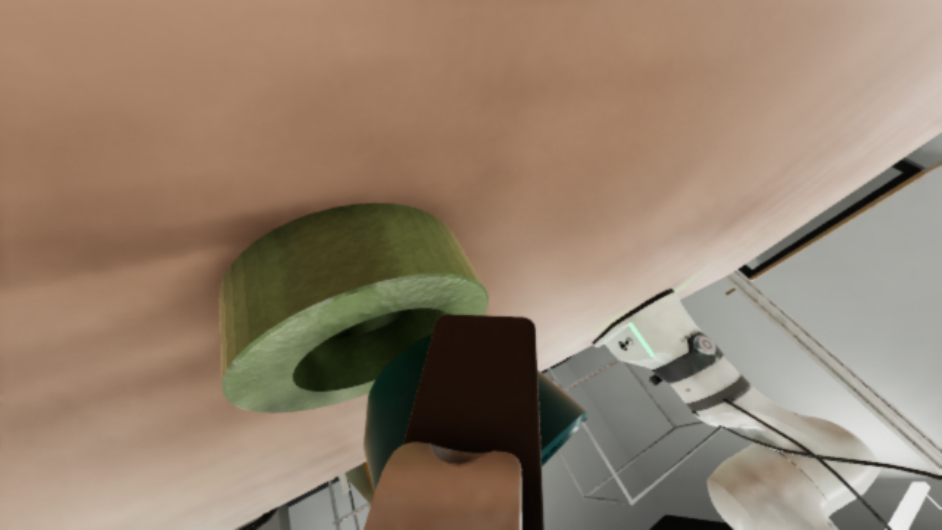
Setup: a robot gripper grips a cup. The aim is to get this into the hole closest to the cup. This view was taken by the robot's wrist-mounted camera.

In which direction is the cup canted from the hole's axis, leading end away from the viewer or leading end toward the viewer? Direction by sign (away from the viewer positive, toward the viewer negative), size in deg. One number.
10
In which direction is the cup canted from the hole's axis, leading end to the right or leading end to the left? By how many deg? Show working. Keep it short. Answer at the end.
Leading end at (426, 371)
10 mm back along its center line: (441, 393)
If it were straight, that would be at (437, 397)
The difference has a component of 5.0 px to the right
At about 2.99 px/mm, that's 5.0 / 2.99 = 1.7 mm
Its rear end leans asin(1.7 / 10) = 10° that way, so its leading end points to the left
Answer: Left, 10°
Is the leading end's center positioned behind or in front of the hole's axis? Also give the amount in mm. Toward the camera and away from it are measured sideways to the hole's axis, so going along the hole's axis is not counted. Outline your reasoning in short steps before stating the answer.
Leading end at (426, 371), hole at (381, 352)
Gap along the axis ≈ 15.5 mm
Pushed straight in, it lands at (412, 334)
Its miss has a component of 5.5 px toward the viewer
Scale that way ≈ 0.96 px/mm
Offset = 5.5 / 0.96 = 5.7 mm
Answer: In front, 5.7 mm
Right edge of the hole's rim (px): (451, 323)
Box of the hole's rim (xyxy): [293, 307, 451, 391]
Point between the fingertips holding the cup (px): (490, 363)
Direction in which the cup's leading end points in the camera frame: [-0.59, -0.58, 0.56]
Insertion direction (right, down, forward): [-0.44, -0.76, 0.48]
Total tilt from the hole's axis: 14°
